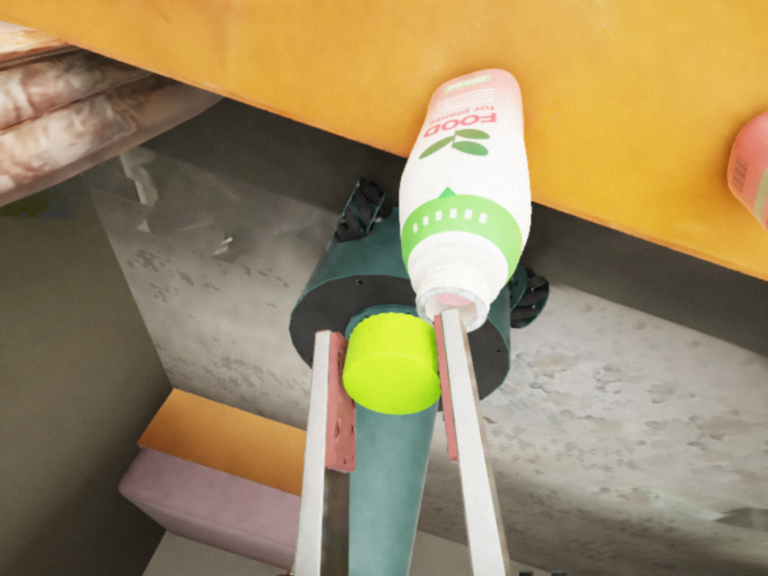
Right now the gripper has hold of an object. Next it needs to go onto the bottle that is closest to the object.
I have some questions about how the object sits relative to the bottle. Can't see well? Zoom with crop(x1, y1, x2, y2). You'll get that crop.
crop(310, 190, 540, 420)
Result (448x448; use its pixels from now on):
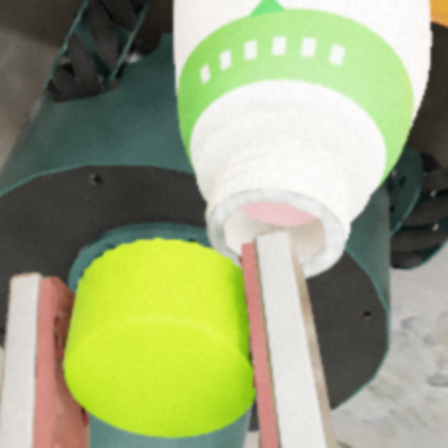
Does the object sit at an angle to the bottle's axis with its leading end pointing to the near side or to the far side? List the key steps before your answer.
If it were straight, the object would be seen about 55° from end-on
It's seen about 48° from end-on
Its back end leans 55 - 48 = 7° to the near side, so its leading end points to the far side
Answer: far side
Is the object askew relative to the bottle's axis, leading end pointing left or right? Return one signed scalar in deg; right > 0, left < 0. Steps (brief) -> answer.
Leading end at [167, 305]
10 mm back along its center line: [162, 352]
If it were straight, that would be at [155, 355]
The difference has a component of 7.4 px right
At about 6.18 px/mm, that's 7.4 / 6.18 = 1.2 mm
Its back end leans asin(1.2 / 10) = 7° that way, so its leading end points left
Answer: -7
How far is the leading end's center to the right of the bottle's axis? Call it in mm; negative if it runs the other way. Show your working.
Leading end at [167, 305], bottle at [274, 237]
Gap along the axis ≈ 18.0 mm
Pushed straight on, it lands at [186, 228]
Its miss has a component of 88.3 px left
Scale that way ≈ 5.41 px/mm
Offset = 88.3 / 5.41 = 16.3 mm
Answer: -16.3
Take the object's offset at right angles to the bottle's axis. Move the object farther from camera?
No
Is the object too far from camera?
Yes
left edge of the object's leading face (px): [76, 295]
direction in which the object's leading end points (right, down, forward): [0.10, -0.63, 0.77]
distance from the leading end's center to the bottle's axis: 16.5 mm
